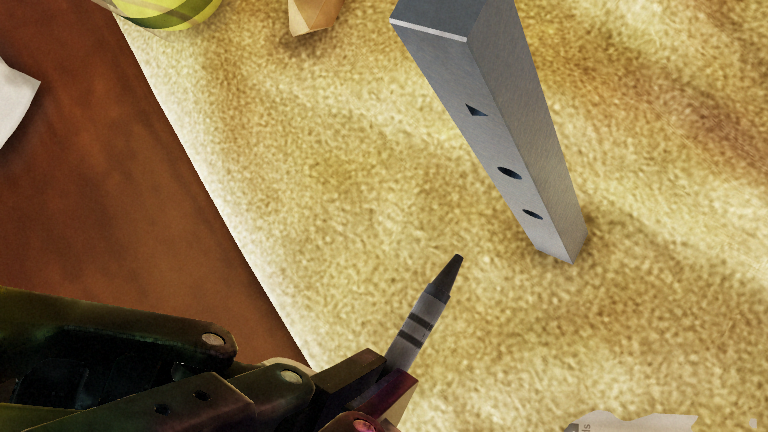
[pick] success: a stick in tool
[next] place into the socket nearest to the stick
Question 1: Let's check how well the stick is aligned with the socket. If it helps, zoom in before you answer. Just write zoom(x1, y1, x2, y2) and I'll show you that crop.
zoom(330, 150, 560, 380)
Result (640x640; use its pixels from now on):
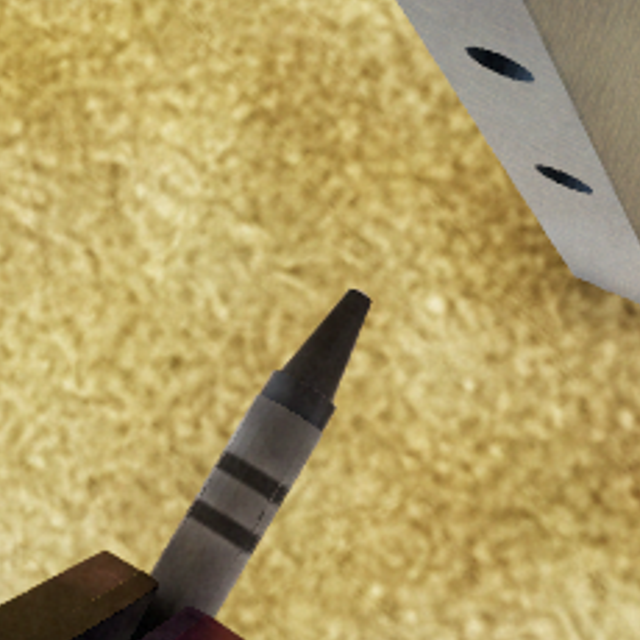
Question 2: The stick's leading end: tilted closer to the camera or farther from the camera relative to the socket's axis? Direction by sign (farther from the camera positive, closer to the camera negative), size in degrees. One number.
3.8
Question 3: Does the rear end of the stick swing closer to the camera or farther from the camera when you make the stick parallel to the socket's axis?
farther
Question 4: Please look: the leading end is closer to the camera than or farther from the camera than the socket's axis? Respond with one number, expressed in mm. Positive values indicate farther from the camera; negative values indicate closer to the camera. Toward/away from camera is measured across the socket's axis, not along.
1.1
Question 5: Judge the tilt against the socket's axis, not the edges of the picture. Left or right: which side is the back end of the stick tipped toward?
Left
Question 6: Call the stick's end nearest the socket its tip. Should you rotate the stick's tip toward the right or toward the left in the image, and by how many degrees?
Toward the left, 4.1°
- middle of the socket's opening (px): (499, 64)
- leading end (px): (363, 291)
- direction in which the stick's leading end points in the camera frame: [0.52, -0.84, 0.16]
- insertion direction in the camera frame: [0.46, -0.88, 0.10]
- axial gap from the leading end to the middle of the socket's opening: 27.8 mm
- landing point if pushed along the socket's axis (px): (479, 57)
